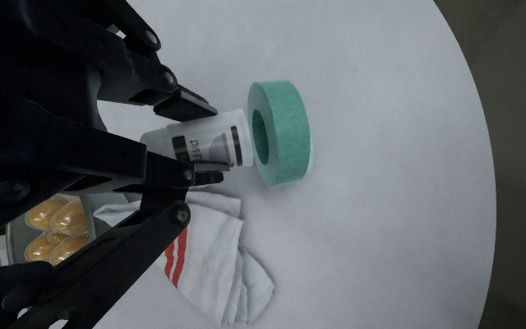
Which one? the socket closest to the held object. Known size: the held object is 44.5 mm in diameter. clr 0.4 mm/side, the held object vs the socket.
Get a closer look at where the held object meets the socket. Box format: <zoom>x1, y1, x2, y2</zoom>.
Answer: <zoom>120, 20, 320, 220</zoom>
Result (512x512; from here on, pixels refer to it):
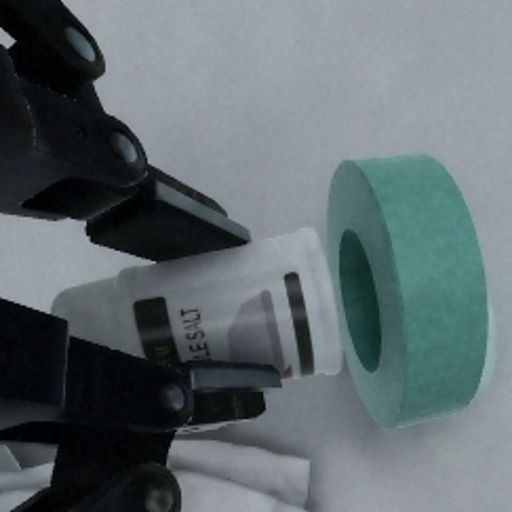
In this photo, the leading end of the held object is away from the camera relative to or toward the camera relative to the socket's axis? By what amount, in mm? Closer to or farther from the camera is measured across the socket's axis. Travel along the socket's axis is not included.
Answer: Unclear from this view: probably between 11 mm toward and 1 mm away. I'd look again from closer, or from another side.
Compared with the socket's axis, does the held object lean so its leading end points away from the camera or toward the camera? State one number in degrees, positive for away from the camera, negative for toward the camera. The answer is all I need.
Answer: -2
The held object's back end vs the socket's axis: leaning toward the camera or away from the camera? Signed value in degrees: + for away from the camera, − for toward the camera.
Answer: 2
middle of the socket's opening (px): (357, 303)
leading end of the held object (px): (326, 302)
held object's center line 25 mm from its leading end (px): (243, 316)
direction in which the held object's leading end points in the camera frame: [0.96, -0.20, 0.18]
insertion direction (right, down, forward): [0.95, -0.20, 0.23]
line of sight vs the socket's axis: 76°
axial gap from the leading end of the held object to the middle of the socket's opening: 10 mm
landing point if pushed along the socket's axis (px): (358, 296)
